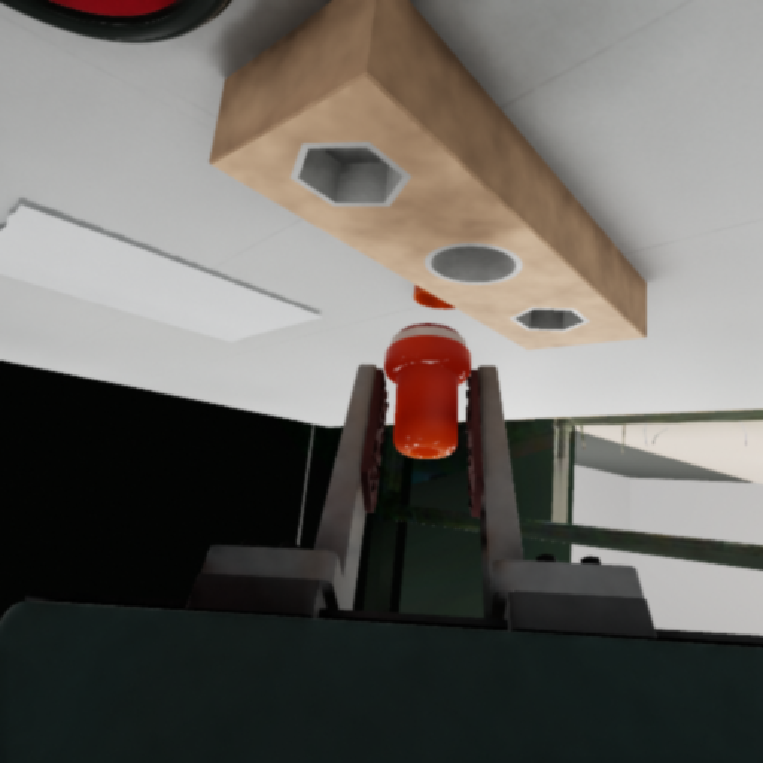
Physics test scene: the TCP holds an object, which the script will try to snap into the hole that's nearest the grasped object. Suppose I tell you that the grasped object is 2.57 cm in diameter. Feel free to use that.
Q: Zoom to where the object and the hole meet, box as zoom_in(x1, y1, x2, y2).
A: zoom_in(290, 170, 650, 530)
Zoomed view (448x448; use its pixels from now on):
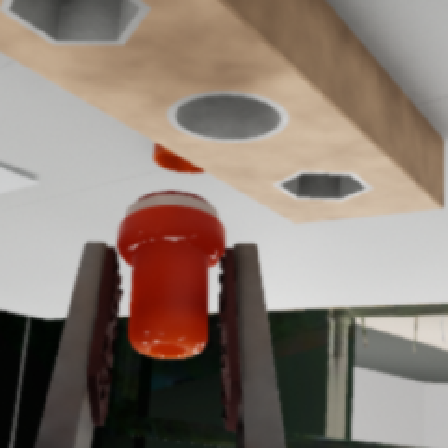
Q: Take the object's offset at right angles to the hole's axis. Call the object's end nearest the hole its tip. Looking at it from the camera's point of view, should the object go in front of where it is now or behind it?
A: behind
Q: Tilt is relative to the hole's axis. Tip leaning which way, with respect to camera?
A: Away from the camera.
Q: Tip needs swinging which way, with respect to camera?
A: Toward the camera.
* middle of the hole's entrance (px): x=227, y=118
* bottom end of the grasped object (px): x=172, y=212
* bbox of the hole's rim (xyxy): [175, 95, 280, 139]
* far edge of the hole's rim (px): x=223, y=139
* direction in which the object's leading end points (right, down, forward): [0.06, -0.90, 0.42]
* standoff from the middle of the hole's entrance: 26.6 mm
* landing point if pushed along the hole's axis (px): x=181, y=111
